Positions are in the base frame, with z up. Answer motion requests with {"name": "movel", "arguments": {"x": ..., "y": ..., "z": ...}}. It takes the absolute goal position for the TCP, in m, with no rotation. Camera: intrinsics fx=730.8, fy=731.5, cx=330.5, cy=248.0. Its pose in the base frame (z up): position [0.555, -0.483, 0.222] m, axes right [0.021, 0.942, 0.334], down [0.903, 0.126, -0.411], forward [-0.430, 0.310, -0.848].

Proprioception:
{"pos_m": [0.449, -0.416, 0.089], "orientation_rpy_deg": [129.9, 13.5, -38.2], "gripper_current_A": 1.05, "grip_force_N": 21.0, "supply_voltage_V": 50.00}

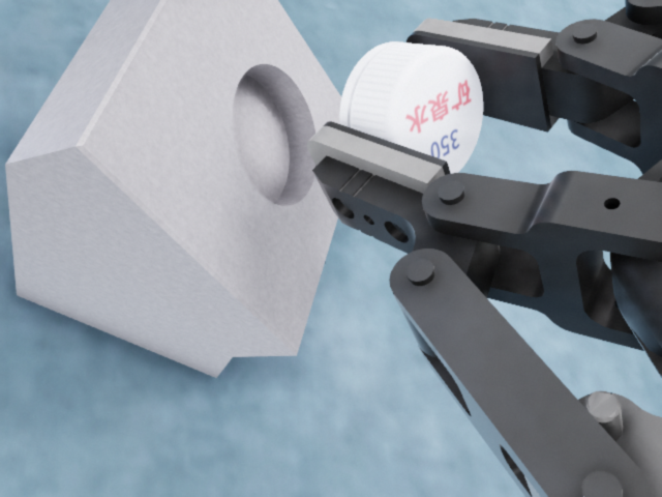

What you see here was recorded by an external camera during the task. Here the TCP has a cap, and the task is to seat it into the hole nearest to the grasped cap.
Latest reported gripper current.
1.05 A
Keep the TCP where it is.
{"name": "movel", "arguments": {"x": 0.449, "y": -0.416, "z": 0.089}}
